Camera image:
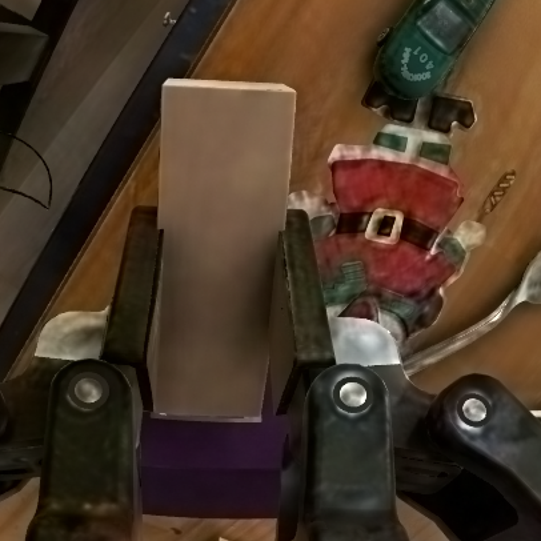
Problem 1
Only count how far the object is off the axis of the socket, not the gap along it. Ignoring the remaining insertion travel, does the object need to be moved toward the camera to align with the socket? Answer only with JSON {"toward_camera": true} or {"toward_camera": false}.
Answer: {"toward_camera": false}
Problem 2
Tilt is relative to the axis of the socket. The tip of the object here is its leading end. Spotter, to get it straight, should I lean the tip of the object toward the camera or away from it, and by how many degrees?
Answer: Away from the camera, 11°
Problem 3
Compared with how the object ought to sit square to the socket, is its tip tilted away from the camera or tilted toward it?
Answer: Toward it
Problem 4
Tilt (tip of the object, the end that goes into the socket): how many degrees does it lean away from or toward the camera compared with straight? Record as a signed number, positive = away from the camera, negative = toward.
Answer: -11°
